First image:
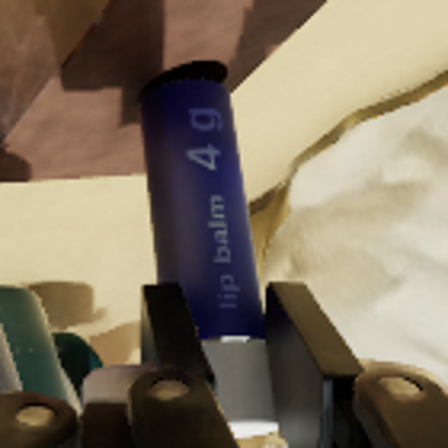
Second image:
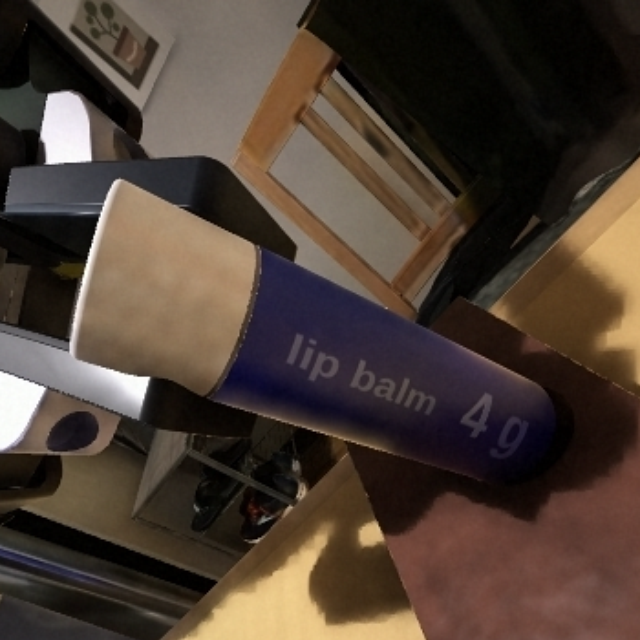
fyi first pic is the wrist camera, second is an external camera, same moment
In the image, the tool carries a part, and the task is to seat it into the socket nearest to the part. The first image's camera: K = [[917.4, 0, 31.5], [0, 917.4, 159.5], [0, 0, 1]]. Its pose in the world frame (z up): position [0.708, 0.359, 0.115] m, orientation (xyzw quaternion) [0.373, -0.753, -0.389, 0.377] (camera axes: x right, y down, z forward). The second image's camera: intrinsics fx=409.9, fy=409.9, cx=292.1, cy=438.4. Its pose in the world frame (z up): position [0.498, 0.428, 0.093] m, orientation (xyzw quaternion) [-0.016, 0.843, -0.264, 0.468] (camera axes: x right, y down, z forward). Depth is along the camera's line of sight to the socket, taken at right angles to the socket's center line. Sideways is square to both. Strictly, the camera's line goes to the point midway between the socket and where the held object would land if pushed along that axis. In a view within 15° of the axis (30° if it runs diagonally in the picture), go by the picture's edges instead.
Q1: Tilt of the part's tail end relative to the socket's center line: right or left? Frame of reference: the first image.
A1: left
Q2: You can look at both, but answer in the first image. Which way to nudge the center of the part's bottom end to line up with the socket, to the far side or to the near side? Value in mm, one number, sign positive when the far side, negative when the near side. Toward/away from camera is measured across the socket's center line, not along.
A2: 0.3
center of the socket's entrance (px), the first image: (181,87)
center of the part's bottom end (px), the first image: (184,99)
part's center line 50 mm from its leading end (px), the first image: (214,338)
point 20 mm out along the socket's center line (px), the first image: (216,170)
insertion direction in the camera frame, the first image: [-0.28, -0.87, 0.41]
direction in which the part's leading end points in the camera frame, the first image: [-0.05, -0.91, 0.40]
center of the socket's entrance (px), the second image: (512,435)
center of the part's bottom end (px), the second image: (501,430)
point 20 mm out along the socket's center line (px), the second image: (442,376)
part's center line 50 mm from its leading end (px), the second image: (241,329)
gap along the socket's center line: 2.9 mm
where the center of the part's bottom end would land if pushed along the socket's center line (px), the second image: (510,437)
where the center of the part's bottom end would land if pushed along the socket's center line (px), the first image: (179,87)
